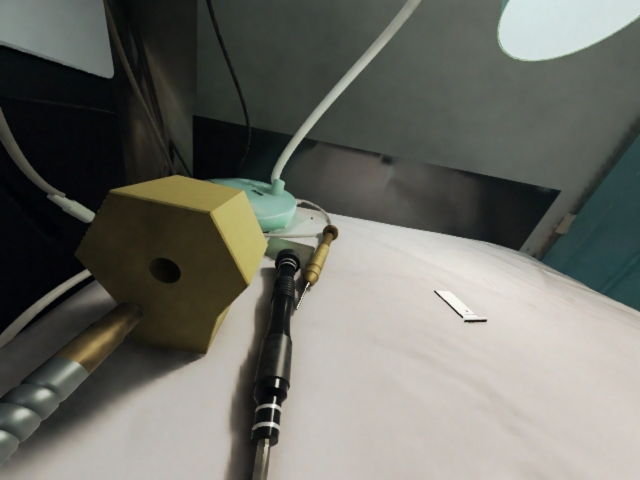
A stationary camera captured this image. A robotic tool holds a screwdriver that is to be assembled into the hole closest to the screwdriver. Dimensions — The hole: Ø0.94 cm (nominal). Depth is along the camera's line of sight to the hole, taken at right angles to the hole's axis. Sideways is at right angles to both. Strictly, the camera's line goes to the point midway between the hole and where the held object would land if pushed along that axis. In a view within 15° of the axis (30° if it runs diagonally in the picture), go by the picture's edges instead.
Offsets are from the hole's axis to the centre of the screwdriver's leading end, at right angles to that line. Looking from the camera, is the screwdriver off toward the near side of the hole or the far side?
Far side
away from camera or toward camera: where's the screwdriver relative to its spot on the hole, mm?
away from camera, 9 mm
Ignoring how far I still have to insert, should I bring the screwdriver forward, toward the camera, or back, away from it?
I should bring it forward.
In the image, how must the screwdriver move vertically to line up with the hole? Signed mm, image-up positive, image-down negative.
+2 mm
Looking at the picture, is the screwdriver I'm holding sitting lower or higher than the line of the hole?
lower
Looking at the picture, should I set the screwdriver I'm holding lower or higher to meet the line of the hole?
higher
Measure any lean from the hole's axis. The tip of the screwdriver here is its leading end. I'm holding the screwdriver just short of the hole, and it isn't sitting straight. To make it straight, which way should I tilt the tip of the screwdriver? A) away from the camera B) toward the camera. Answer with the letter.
A
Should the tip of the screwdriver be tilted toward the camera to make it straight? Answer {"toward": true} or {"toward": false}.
{"toward": false}
